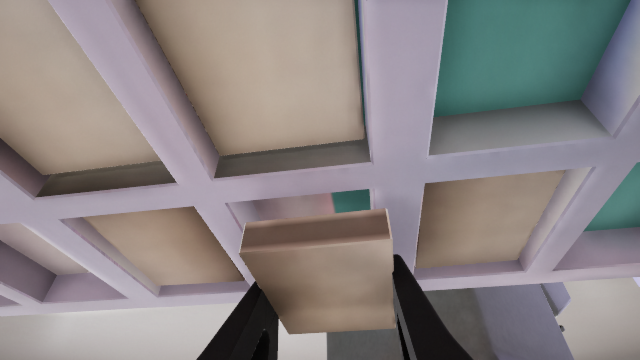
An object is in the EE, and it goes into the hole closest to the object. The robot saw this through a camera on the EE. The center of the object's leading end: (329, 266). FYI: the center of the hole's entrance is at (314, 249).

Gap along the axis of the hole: 7.4 mm
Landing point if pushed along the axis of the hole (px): (328, 246)

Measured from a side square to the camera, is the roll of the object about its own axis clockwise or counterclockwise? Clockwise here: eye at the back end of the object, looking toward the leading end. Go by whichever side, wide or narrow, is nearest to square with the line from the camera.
Counterclockwise

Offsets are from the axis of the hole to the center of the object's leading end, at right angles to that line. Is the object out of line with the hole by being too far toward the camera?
Yes

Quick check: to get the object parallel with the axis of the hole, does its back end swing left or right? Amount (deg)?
Right, 1 degree
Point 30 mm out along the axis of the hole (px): (314, 346)

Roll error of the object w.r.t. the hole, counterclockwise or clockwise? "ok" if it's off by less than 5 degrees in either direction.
ok
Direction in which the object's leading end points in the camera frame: [0.01, -0.71, 0.71]

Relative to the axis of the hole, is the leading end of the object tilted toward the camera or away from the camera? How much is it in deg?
Away, 4 degrees

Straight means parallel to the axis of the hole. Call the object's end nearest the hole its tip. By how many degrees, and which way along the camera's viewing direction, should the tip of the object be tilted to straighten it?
4° toward the camera
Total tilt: 4 degrees
